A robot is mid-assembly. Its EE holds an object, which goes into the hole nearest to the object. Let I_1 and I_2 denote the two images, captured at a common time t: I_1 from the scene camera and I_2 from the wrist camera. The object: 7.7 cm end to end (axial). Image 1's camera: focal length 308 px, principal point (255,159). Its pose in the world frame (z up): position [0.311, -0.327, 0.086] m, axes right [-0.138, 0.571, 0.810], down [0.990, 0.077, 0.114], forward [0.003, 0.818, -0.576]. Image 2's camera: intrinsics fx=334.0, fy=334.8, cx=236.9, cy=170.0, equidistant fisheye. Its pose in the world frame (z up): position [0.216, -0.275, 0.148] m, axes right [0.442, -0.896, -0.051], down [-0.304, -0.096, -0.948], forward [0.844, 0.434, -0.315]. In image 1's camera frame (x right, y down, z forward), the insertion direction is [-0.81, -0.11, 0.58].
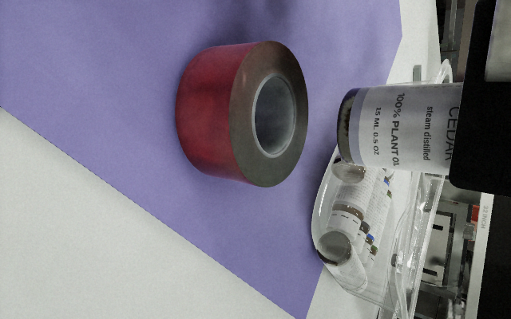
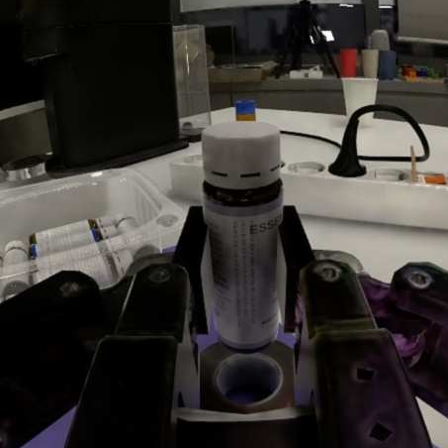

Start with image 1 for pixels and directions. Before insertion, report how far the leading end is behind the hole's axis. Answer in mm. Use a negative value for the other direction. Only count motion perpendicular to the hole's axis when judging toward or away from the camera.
1
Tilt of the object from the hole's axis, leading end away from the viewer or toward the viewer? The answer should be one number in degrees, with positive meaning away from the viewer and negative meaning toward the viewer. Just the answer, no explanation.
1
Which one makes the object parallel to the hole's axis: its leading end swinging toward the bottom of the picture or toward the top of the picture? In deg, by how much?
1° up
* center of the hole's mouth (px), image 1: (276,116)
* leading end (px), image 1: (349,126)
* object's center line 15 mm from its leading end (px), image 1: (402,128)
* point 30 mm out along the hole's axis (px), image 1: (361,119)
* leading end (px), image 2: (246,332)
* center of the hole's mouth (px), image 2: (248,377)
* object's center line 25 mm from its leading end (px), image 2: (245,282)
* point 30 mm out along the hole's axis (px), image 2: (245,330)
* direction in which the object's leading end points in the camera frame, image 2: [0.03, 0.94, 0.34]
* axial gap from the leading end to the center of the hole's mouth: 27 mm
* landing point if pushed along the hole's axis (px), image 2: (248,373)
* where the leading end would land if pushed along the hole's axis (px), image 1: (276,122)
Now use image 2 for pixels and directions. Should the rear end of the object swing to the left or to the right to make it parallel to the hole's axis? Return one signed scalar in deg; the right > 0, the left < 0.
-1
